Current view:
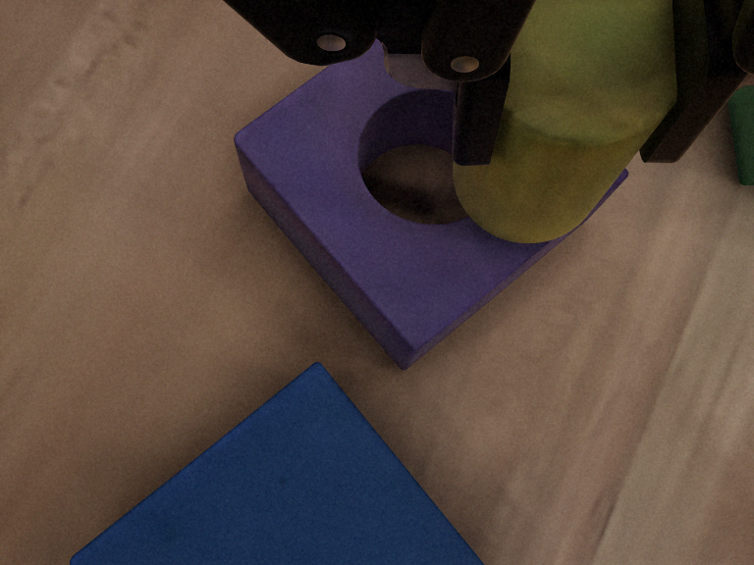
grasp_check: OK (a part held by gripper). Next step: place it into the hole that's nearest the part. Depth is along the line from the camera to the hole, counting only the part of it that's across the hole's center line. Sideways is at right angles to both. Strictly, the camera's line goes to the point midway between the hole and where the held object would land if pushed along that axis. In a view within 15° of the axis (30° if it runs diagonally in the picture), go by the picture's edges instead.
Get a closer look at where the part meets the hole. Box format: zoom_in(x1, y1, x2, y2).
zoom_in(220, 0, 690, 470)
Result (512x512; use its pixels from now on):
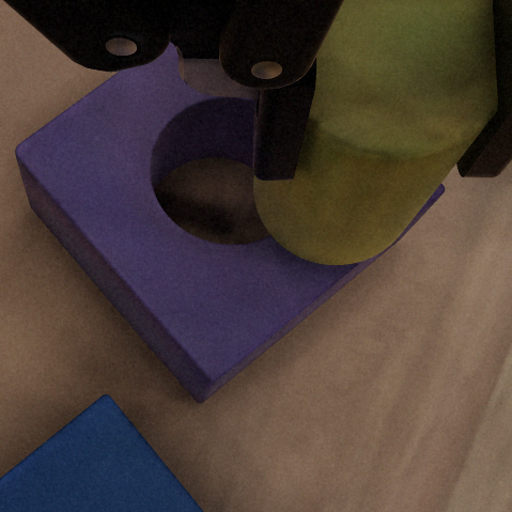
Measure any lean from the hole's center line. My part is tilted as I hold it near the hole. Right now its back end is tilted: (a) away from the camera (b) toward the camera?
b
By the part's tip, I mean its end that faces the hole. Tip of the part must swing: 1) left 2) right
1
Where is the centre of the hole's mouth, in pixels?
(230, 168)
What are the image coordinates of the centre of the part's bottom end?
(334, 187)
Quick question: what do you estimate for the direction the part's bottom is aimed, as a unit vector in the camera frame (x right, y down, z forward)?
[0.05, 0.17, 0.98]
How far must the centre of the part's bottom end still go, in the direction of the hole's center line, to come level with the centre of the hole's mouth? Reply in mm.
5 mm
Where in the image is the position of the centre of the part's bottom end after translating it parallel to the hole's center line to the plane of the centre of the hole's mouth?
(329, 195)
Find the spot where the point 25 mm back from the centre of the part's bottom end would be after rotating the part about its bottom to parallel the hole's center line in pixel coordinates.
(360, 141)
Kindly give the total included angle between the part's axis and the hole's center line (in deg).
7.3
